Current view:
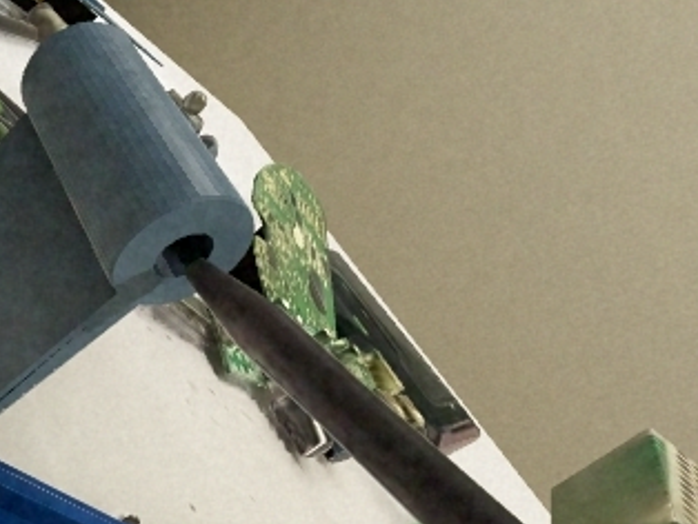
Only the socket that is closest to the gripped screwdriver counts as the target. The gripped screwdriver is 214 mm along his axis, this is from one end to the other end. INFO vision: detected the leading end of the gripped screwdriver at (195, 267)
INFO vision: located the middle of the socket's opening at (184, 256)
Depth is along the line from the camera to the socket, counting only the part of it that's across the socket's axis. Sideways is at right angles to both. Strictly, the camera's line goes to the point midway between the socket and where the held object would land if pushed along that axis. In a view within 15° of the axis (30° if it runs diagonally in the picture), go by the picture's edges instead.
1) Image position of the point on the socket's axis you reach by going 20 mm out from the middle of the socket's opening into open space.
(261, 387)
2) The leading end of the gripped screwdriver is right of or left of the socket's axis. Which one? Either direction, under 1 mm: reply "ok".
ok
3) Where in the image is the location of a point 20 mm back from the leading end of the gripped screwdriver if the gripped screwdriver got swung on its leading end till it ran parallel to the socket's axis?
(276, 403)
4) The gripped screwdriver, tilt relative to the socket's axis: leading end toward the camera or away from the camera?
away
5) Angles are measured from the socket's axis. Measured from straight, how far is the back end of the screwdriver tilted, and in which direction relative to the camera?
7.5°, toward the camera
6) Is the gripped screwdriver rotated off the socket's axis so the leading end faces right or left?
left
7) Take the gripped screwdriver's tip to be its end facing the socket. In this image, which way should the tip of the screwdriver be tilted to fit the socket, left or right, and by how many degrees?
Right, 11.1 degrees
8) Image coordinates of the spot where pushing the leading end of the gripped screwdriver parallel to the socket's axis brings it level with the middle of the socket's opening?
(187, 254)
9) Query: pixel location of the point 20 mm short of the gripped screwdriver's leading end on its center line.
(303, 374)
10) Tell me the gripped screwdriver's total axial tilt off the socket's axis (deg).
13.4°
